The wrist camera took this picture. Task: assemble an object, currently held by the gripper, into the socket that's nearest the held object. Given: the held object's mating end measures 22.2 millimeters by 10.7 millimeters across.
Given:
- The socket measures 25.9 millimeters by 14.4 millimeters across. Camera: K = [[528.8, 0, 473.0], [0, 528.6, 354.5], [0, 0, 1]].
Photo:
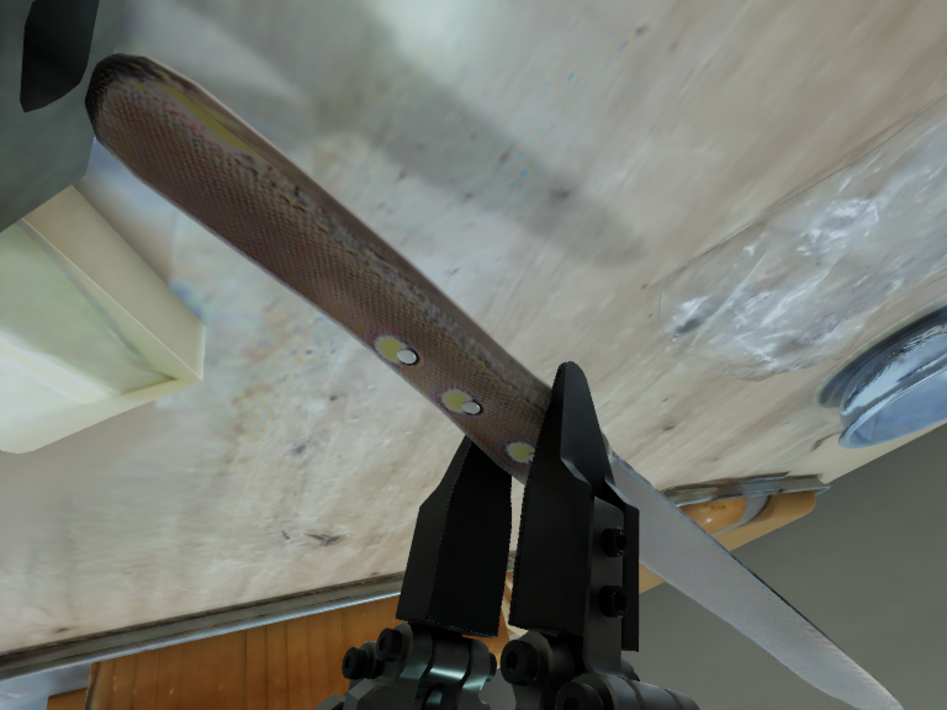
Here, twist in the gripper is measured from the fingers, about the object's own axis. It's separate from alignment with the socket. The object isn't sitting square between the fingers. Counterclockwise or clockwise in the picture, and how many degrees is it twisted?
Clockwise, 7°

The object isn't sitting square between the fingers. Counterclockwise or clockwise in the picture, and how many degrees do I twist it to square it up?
Counterclockwise, 7°

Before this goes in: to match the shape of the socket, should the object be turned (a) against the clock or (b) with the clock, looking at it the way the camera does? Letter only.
a

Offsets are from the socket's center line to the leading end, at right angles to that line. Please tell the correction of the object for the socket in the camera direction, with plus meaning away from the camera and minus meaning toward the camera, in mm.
-4 mm
